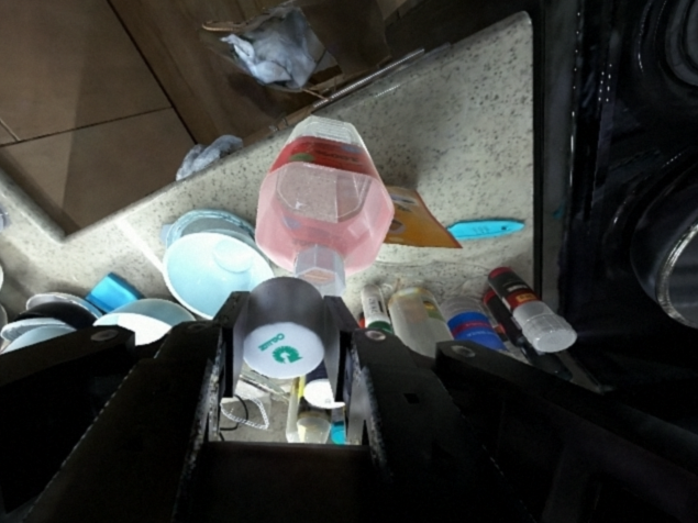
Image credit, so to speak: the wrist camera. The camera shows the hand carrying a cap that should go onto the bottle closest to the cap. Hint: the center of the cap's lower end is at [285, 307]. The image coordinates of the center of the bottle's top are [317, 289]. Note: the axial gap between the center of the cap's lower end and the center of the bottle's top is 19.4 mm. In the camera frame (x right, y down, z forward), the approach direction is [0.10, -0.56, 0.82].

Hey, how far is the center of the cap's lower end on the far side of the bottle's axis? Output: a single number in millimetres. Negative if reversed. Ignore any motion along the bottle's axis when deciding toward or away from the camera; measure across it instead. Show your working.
Leading end at [285, 307], bottle at [317, 289]
Gap along the axis ≈ 19.4 mm
Pushed straight on, it lands at [290, 278]
Its miss has a component of 7.1 px nearer to the camera
Scale that way ≈ 1.58 px/mm
Offset = 7.1 / 1.58 = 4.5 mm
Answer: -4.5
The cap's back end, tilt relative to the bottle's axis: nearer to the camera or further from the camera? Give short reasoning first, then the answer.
If it were straight, the cap would be seen about 46° from end-on
It's seen about 41° from end-on
Its back end leans 46 - 41 = 5° nearer to the camera, so its leading end points further from the camera
Answer: nearer
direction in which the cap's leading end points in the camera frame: [0.00, -0.50, 0.87]
